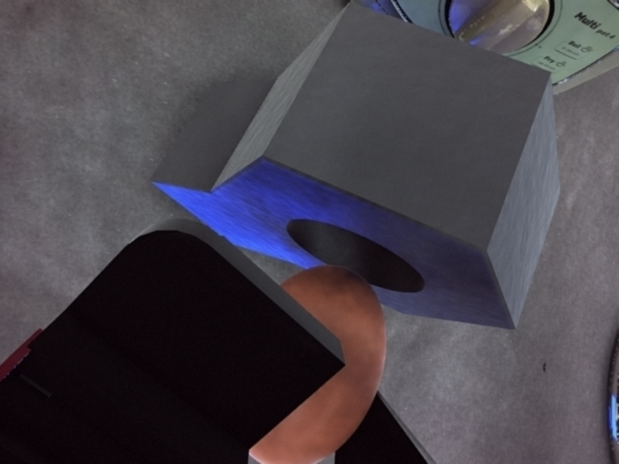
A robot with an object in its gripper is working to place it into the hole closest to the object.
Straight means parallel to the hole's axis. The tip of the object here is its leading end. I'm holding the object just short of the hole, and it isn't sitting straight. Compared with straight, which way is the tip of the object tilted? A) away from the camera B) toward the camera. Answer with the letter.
A
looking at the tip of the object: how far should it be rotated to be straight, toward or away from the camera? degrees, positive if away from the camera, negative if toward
-4°
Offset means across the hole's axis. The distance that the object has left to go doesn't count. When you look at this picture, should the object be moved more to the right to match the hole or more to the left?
left
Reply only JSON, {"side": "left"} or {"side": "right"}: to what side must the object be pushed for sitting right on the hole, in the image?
{"side": "left"}
